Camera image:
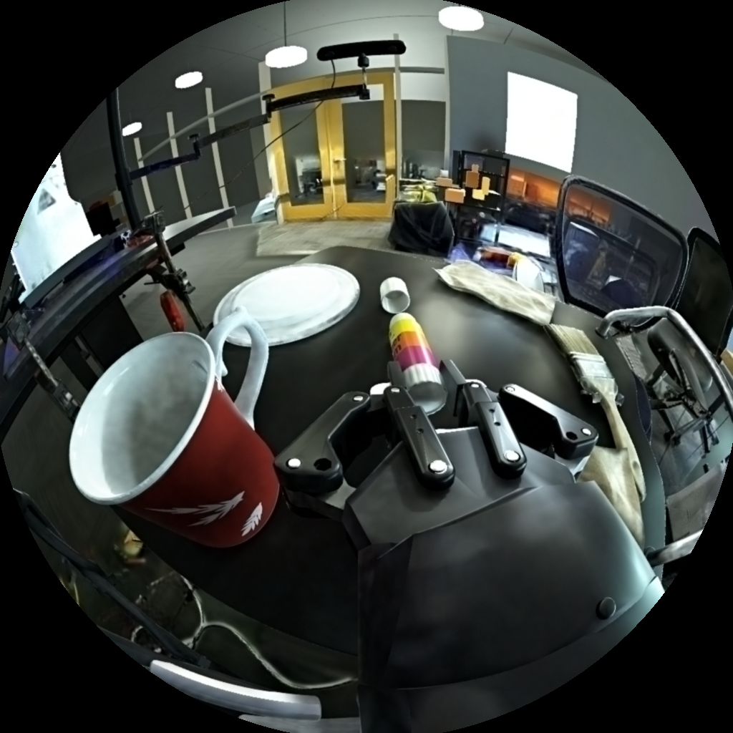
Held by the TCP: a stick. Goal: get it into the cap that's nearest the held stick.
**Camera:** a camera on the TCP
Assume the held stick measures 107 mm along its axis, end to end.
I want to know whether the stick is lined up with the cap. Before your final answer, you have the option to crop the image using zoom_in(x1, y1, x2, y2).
zoom_in(330, 260, 490, 420)
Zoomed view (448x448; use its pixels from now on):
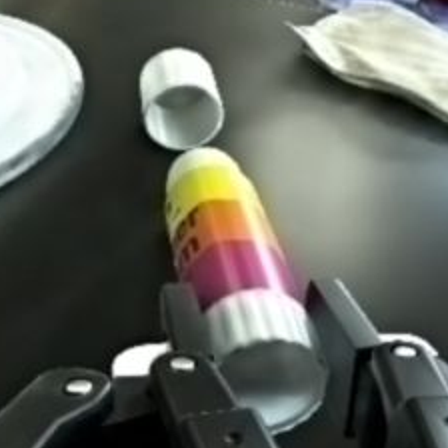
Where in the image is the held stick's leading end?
[202, 178]
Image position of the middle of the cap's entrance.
[183, 116]
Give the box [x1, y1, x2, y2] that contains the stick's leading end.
[167, 146, 236, 209]
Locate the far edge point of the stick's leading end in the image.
[208, 208]
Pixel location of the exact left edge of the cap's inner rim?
[147, 124]
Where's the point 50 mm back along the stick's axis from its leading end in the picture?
[226, 254]
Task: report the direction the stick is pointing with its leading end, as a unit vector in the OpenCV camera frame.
[-0.02, -0.57, 0.82]
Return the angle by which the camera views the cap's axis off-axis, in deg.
32°
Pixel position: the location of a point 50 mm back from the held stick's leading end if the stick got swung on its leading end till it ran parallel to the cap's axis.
[221, 280]
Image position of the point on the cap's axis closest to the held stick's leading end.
[194, 172]
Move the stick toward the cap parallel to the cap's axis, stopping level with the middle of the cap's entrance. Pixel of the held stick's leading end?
[191, 122]
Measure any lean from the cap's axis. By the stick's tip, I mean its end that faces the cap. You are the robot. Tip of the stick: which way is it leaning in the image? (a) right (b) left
b
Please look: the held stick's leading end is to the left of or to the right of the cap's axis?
Right
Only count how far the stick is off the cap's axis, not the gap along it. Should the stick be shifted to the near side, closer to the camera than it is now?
Yes
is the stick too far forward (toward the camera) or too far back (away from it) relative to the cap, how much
too far back, 3.3 mm
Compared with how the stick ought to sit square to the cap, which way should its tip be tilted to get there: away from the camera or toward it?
Toward it
